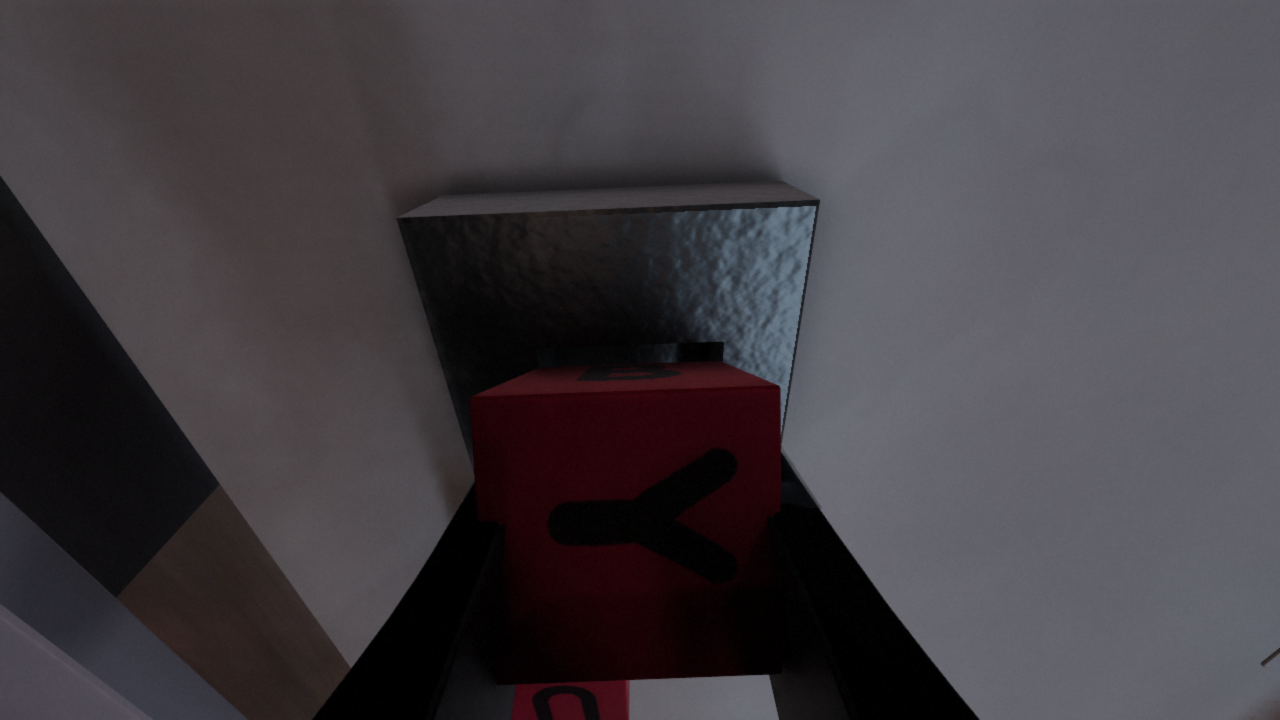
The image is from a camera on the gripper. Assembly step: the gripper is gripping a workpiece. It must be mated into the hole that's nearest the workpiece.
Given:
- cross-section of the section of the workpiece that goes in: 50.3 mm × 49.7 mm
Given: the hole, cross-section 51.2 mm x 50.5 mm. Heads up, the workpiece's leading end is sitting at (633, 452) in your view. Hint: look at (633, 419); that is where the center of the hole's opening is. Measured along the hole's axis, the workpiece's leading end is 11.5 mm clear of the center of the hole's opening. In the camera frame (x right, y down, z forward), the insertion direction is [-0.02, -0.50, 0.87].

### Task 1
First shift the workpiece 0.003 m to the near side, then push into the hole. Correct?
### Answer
Not yet. Swing the workpiece's rear end 26° to the far side, pivoting on its leading end. Then make that move, and push it straight in.
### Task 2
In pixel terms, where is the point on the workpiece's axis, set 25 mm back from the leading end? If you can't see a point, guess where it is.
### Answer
(632, 484)
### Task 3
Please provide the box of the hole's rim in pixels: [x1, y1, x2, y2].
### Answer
[535, 341, 724, 484]
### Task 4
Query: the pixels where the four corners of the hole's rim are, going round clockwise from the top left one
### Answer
(535, 349), (724, 341), (715, 478), (559, 484)
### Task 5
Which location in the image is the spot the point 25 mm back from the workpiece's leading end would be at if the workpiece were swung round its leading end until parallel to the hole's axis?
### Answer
(634, 525)
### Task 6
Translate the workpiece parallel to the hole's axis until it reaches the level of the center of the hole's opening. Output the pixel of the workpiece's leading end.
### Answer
(633, 426)
